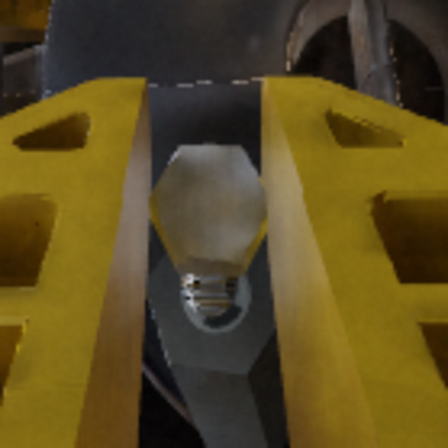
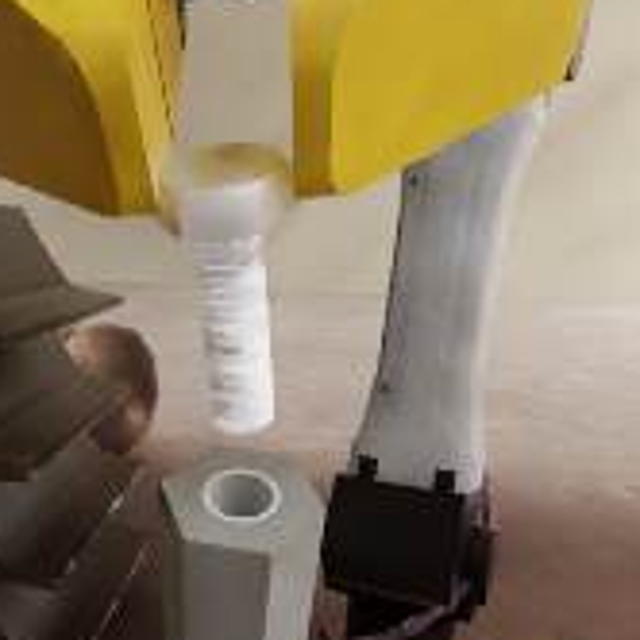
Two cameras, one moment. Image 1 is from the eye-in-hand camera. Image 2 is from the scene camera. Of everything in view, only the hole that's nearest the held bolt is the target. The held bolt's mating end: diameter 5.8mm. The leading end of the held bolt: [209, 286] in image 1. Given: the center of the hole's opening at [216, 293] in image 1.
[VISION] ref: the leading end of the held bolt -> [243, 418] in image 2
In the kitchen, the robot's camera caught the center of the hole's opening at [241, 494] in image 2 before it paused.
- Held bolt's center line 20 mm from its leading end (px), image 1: [210, 216]
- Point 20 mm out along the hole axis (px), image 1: [194, 223]
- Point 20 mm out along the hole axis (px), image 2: [250, 321]
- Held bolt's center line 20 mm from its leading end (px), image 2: [224, 215]
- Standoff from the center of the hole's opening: 8 mm
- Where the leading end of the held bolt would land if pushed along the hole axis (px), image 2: [239, 482]
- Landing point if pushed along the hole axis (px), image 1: [217, 313]
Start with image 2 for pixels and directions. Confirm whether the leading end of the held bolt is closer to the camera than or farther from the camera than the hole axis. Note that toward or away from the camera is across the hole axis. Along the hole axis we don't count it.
Farther
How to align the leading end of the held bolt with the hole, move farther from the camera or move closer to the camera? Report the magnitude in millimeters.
Closer, 2 mm
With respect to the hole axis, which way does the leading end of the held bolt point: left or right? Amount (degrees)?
Right, 7°
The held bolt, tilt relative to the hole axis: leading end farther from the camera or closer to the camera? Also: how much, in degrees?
Closer, 1°
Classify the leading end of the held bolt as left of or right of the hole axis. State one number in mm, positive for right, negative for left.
0
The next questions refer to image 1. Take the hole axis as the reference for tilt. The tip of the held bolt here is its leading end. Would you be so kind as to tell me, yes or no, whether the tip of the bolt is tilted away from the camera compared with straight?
Yes
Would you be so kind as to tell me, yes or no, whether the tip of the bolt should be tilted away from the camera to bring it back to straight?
No
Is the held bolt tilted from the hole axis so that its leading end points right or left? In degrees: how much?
Left, 6°
